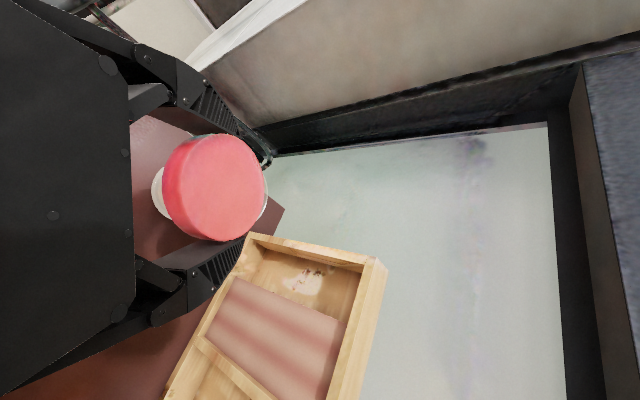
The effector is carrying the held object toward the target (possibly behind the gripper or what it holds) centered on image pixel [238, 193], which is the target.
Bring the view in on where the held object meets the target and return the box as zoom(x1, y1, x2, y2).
zoom(0, 0, 360, 360)
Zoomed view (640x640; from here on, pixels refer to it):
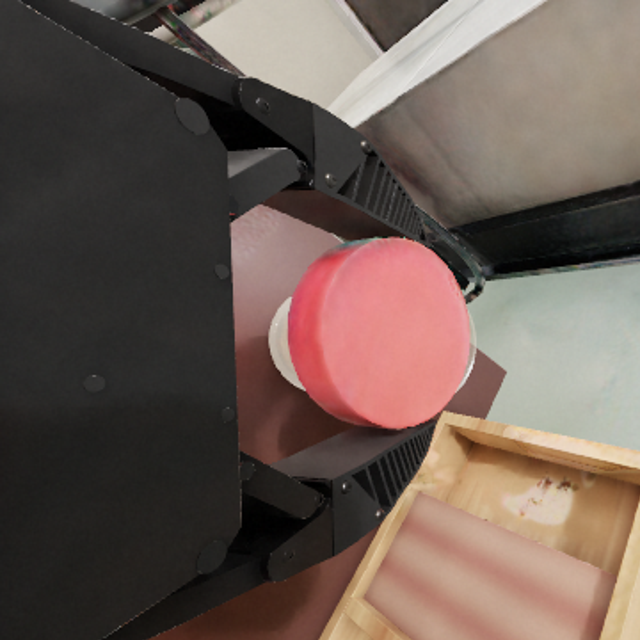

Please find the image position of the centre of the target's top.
(424, 343)

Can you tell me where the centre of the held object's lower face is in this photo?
(382, 334)

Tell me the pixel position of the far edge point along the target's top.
(476, 344)

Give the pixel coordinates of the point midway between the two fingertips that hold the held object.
(417, 334)

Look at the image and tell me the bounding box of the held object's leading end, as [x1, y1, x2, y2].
[287, 240, 444, 425]

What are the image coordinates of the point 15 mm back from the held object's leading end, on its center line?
(410, 333)

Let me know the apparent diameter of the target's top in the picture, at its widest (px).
131 px

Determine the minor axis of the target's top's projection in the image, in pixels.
118 px

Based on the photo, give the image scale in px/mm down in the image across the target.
2.0

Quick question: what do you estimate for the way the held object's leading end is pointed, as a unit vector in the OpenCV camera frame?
[-0.91, -0.02, 0.41]

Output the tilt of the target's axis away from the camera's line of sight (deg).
33°

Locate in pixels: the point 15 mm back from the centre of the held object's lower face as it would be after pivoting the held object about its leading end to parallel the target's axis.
(402, 334)

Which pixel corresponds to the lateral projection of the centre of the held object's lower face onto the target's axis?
(450, 344)

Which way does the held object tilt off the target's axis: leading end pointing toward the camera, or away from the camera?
Toward

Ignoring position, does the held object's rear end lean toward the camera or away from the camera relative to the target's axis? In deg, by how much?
Away, 14°

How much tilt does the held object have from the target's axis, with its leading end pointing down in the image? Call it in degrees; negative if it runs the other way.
1

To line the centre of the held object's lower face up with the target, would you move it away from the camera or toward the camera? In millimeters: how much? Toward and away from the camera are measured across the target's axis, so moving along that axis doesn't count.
Away, 32.1 mm

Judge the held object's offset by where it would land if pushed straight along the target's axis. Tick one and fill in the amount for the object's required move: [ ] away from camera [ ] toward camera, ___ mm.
Away from camera, 32.1 mm

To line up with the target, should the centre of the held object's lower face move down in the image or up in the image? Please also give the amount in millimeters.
Down, 3.7 mm

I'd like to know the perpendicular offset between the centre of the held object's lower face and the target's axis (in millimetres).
32.3 mm
